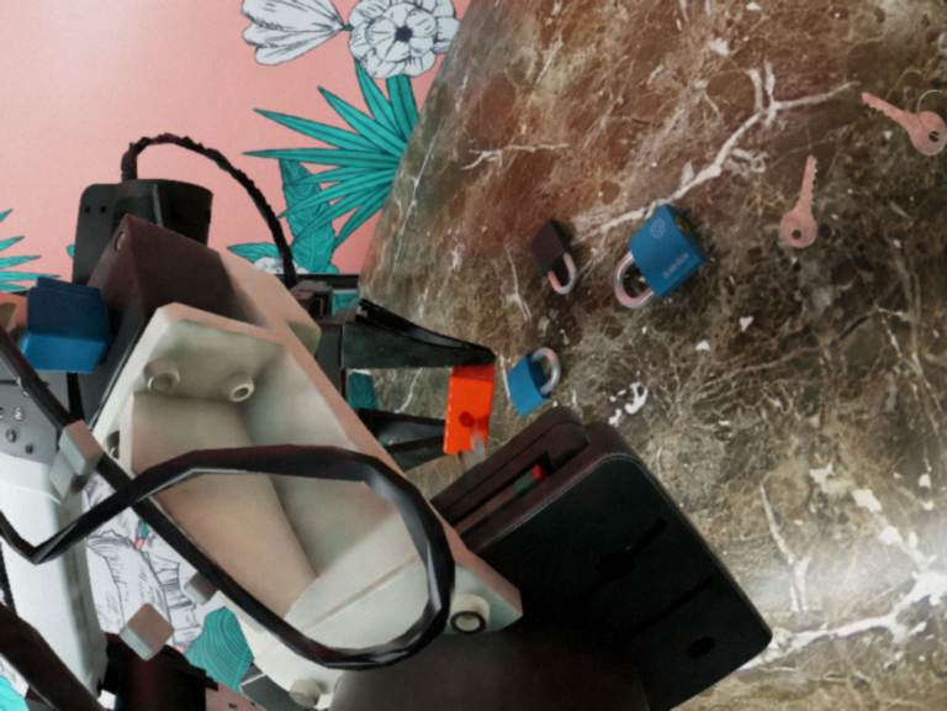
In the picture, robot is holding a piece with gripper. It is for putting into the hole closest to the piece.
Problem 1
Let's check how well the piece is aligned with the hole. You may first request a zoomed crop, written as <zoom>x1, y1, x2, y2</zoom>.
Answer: <zoom>400, 370, 530, 500</zoom>
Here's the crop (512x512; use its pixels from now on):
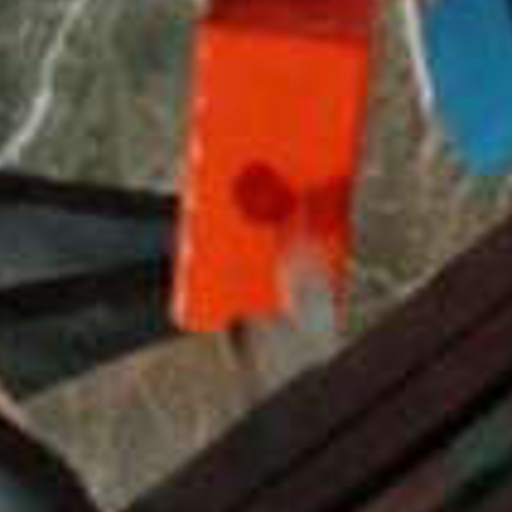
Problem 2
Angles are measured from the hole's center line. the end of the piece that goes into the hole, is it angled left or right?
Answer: left
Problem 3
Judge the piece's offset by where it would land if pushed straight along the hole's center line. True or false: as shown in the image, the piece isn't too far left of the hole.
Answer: True
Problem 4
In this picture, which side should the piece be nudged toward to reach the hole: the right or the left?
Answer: It should be nudged toward the left.
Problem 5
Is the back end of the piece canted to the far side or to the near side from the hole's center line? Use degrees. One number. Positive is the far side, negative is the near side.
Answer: -2
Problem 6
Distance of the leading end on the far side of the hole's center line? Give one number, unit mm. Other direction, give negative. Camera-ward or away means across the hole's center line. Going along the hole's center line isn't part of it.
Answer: +3.6
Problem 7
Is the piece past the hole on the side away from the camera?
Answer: Yes
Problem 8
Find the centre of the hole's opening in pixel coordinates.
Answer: x=267, y=192
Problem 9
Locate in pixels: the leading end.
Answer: x=298, y=234
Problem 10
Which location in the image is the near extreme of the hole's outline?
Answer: x=272, y=159
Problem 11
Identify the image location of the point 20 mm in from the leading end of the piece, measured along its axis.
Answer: x=307, y=312
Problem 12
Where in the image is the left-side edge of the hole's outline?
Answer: x=231, y=187
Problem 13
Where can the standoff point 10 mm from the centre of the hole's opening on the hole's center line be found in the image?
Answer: x=261, y=229
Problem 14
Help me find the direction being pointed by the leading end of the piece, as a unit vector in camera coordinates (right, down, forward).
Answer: [-0.04, -0.25, 0.97]
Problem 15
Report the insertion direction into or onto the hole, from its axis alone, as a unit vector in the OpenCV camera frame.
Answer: [0.05, -0.26, 0.96]
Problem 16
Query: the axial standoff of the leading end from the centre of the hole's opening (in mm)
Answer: 2.3
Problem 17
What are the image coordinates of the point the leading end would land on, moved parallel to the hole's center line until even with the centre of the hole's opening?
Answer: x=299, y=226
